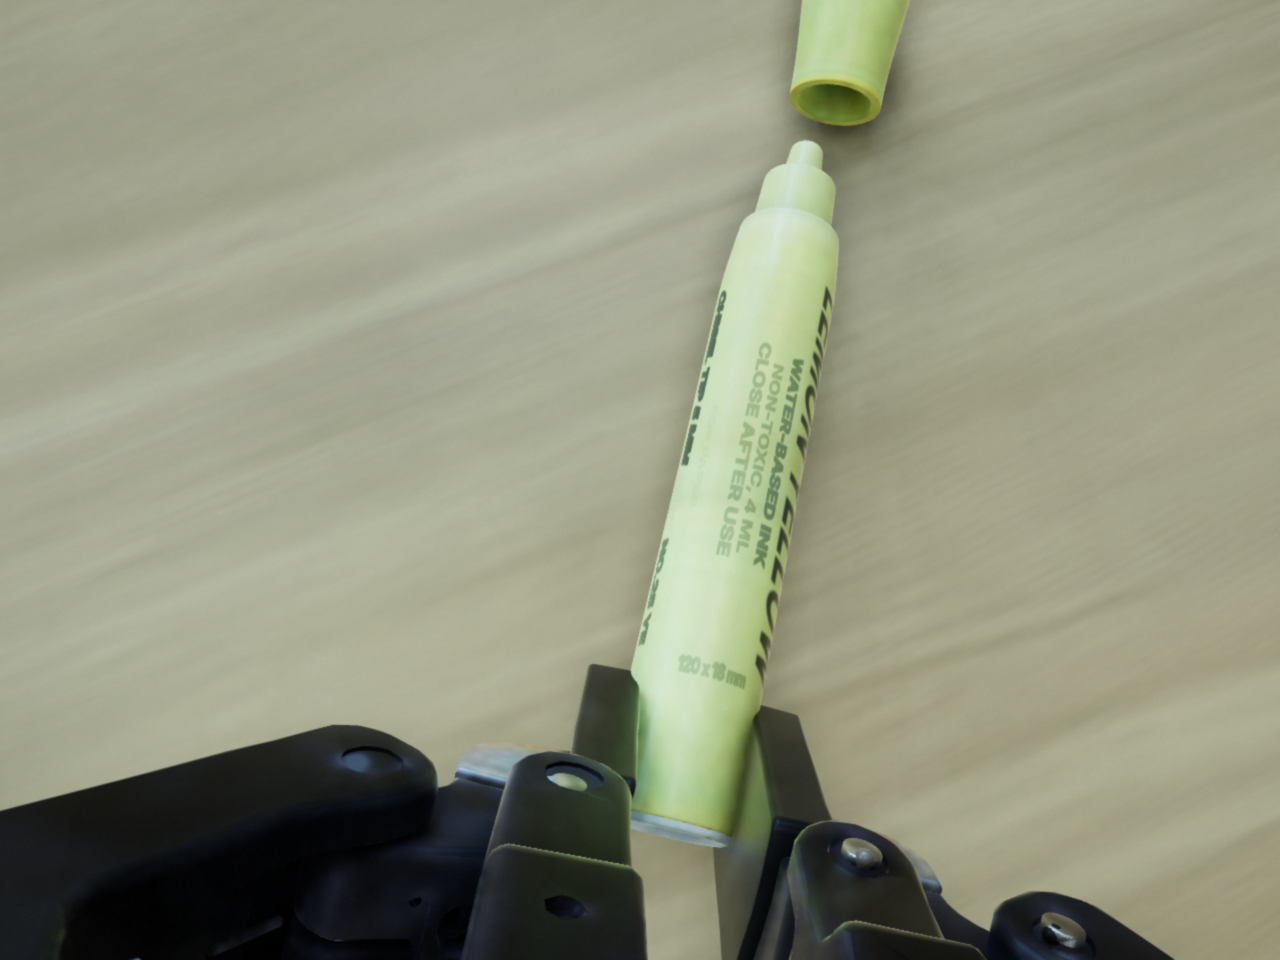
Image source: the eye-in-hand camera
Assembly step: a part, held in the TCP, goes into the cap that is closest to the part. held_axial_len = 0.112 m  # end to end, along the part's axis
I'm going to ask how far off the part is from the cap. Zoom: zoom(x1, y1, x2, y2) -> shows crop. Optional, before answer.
zoom(690, 0, 1090, 400)
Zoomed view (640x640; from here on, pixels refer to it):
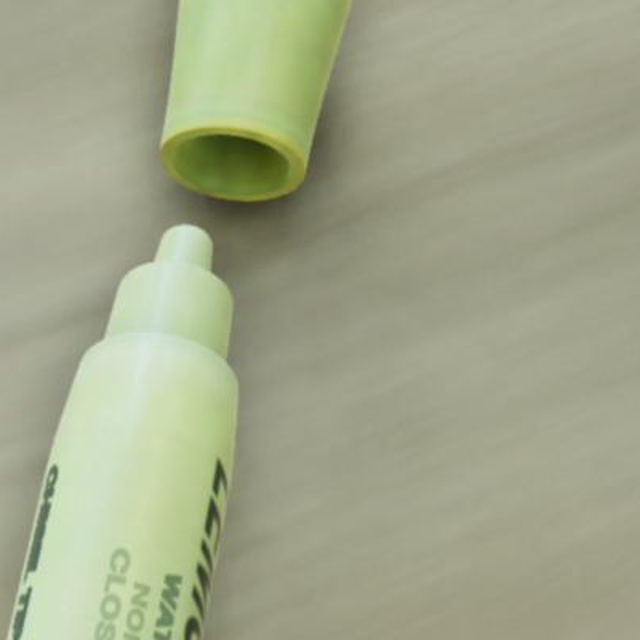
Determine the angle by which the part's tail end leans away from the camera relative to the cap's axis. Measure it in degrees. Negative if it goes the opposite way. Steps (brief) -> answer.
If it were straight, the part would be seen about 64° from end-on
It's seen about 51° from end-on
Its tail end leans 64 - 51 = 13° nearer to the camera, so its leading end points further from the camera
Final answer: -13
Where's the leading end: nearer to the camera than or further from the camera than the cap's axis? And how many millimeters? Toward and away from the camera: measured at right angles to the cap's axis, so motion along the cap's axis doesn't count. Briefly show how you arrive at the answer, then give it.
Leading end at (190, 226), cap at (231, 165)
Gap along the axis ≈ 10.7 mm
Pushed straight in, it lands at (209, 130)
Its miss has a component of 31.2 px nearer to the camera
Scale that way ≈ 4.75 px/mm
Offset = 31.2 / 4.75 = 6.6 mm
Final answer: 6.6 mm nearer
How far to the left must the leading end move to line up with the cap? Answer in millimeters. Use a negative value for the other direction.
-3.0
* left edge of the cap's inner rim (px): (171, 156)
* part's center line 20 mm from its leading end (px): (157, 387)
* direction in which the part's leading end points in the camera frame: [0.22, -0.91, 0.36]
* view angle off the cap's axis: 62°
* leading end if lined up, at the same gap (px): (213, 258)
